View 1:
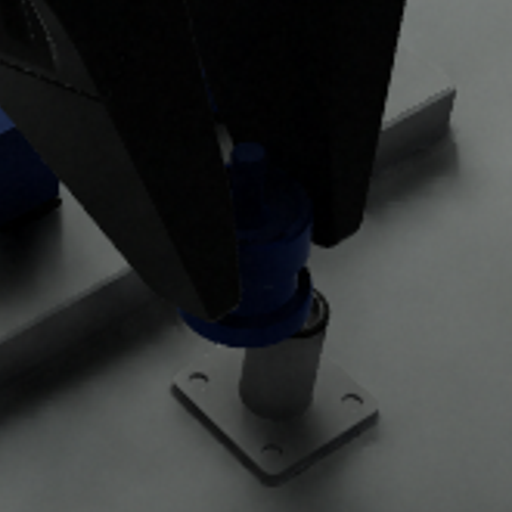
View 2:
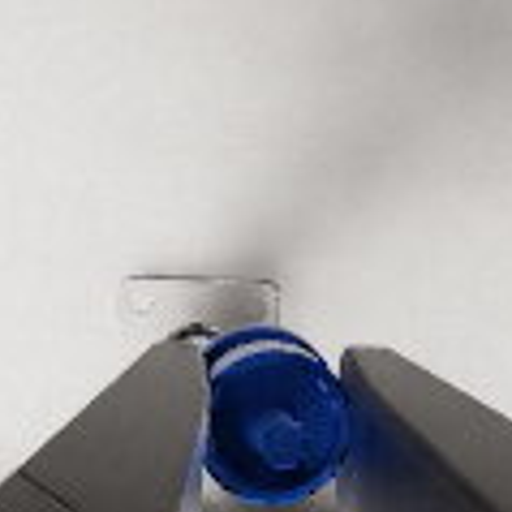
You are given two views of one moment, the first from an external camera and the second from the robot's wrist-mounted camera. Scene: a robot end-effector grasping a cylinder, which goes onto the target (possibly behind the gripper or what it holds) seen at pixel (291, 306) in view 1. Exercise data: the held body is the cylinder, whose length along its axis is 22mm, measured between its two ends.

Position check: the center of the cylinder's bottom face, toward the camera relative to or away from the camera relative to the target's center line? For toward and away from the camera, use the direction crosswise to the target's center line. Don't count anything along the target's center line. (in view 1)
Toward
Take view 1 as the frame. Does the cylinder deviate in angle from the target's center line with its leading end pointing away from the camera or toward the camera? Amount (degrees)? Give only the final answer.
Toward, 1°
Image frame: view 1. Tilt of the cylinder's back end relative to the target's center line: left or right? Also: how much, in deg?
Left, 5°
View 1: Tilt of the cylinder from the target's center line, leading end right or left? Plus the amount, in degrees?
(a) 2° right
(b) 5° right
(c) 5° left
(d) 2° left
b
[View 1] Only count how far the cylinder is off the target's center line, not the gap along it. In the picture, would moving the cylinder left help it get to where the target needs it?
No
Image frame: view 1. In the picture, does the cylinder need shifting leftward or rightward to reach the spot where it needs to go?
It needs shifting rightward.
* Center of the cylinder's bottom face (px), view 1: (242, 301)
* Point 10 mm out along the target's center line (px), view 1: (303, 244)
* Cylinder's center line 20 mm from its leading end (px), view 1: (248, 166)
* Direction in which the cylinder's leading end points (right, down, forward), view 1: [0.11, 0.75, 0.65]
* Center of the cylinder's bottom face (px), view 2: (257, 398)
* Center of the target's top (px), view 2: (199, 372)
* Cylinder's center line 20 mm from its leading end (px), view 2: (282, 442)
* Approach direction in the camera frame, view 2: [0.02, 0.08, 1.00]
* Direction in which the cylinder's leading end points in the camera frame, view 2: [-0.02, 0.01, 1.00]
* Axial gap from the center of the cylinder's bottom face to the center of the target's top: 2.6 mm
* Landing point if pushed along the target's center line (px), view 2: (255, 395)
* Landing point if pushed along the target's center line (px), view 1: (240, 316)
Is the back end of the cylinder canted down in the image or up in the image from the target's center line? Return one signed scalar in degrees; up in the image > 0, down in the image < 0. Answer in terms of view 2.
-4
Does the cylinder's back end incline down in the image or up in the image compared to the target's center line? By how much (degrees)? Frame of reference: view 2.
Down, 4°
